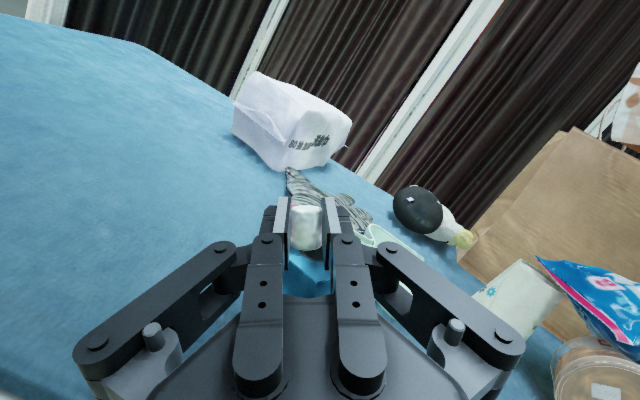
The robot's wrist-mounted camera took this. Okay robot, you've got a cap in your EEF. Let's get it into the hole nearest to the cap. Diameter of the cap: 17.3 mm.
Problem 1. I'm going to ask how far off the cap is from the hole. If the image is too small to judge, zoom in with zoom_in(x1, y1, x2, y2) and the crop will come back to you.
zoom_in(250, 190, 350, 290)
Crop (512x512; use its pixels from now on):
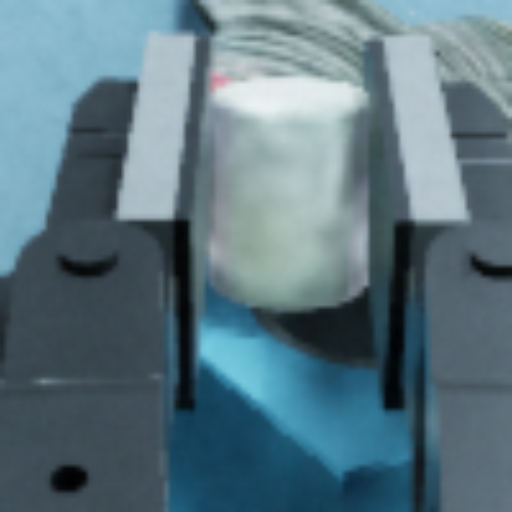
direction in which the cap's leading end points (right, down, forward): [-0.03, 0.98, 0.18]
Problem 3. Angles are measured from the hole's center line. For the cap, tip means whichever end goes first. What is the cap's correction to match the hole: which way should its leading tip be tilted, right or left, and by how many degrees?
Left, 9 degrees
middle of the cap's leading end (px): x=287, y=285
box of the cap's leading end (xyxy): [207, 260, 367, 313]
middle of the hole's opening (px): x=351, y=318
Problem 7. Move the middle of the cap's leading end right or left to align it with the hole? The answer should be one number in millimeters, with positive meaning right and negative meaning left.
7.5
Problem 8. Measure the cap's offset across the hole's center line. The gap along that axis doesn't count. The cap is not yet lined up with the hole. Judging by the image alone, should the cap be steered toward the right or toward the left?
Toward the right
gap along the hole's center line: 2.8 mm
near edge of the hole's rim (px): x=345, y=356
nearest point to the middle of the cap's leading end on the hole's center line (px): x=355, y=295
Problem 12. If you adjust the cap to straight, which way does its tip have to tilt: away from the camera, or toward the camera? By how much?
Away from the camera, 5 degrees
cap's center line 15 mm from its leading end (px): x=290, y=152
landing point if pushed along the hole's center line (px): x=283, y=308
